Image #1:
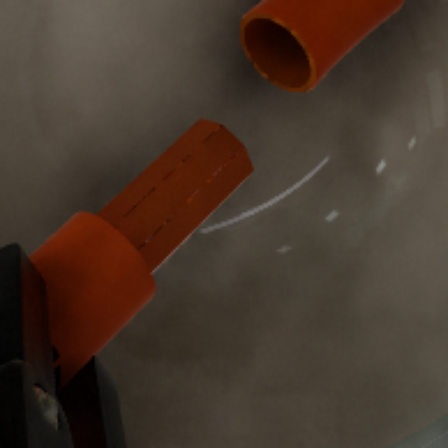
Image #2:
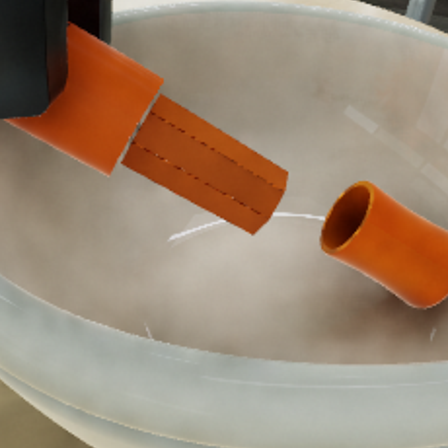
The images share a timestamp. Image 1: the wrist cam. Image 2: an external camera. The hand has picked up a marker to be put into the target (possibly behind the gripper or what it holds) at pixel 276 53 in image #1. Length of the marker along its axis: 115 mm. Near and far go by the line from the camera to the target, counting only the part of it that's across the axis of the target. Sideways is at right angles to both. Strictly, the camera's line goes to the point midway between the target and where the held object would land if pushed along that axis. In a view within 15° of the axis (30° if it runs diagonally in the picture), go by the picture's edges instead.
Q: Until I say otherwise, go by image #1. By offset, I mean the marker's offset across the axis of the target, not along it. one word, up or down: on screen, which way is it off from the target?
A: down

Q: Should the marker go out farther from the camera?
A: No

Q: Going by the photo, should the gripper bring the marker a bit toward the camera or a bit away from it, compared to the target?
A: A bit toward the camera, 5 mm.

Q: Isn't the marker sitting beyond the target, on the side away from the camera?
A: Yes
